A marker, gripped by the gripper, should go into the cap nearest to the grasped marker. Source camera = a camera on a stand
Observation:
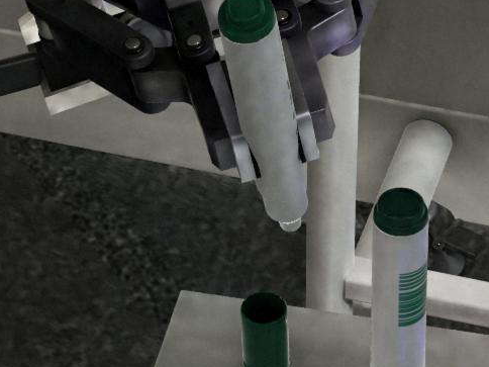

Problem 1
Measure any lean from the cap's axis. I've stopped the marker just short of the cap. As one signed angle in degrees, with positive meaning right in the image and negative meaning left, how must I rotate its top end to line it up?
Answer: 6°

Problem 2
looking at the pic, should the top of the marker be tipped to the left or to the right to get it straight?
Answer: right

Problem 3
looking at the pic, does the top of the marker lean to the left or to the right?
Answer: left

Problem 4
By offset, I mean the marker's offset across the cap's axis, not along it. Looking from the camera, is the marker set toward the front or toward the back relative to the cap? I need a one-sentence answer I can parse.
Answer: It is set toward the back.

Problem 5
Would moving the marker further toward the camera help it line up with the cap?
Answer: Yes

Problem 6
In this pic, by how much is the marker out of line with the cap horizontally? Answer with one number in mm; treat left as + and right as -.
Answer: -9.7 mm

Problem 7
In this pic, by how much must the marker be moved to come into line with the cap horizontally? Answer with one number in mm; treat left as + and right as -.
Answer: +9.7 mm

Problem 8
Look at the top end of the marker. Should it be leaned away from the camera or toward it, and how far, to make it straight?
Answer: Away from the camera, 14 degrees

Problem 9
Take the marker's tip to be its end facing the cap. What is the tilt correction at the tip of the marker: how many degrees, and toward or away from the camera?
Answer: 14° toward the camera
